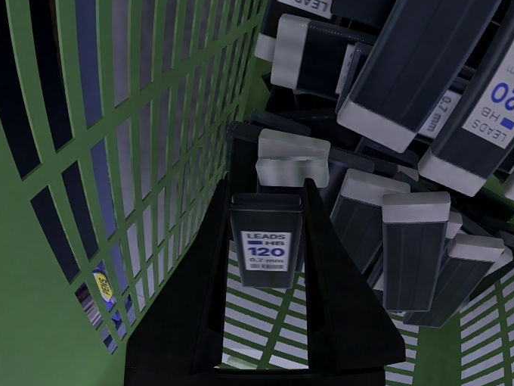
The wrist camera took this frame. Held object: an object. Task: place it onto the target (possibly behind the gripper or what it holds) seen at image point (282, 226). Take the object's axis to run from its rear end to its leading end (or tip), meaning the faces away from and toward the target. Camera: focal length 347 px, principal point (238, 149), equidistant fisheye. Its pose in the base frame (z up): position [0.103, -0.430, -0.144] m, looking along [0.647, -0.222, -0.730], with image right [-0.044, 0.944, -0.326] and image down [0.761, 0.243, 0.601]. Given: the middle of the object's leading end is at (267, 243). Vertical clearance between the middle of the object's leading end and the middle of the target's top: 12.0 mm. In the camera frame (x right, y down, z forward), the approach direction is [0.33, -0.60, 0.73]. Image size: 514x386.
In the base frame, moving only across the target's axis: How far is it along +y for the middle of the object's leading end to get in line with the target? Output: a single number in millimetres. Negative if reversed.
5.2
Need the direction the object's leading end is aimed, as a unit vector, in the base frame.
[-0.11, -0.24, -0.97]
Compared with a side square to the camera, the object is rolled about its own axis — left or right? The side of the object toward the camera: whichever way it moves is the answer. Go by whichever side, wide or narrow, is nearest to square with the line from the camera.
Left
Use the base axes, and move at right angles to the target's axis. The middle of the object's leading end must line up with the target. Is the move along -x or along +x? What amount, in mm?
-x, 2.1 mm
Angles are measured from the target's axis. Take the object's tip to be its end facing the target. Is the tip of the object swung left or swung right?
It's swung left.
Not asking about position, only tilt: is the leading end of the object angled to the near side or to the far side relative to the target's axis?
Near side
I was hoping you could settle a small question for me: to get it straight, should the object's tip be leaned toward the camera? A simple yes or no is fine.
No
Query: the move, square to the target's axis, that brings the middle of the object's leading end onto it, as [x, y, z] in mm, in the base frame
[-2.1, 5.2, 0.0]
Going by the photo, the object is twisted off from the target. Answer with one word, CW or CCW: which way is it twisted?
CCW
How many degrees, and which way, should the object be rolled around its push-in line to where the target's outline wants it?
2° clockwise.
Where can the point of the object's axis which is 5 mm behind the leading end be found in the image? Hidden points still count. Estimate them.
(266, 251)
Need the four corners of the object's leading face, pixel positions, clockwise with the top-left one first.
(229, 190), (304, 192), (292, 277), (242, 275)
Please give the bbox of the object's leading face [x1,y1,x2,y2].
[229, 190, 304, 277]
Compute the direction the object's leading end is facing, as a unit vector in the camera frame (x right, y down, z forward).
[0.09, -0.72, 0.69]
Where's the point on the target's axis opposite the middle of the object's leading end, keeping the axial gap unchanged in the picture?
(277, 243)
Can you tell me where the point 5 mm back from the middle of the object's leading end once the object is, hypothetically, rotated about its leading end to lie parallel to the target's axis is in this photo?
(264, 250)
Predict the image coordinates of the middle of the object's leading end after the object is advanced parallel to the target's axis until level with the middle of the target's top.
(273, 226)
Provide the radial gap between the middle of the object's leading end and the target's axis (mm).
5.6 mm
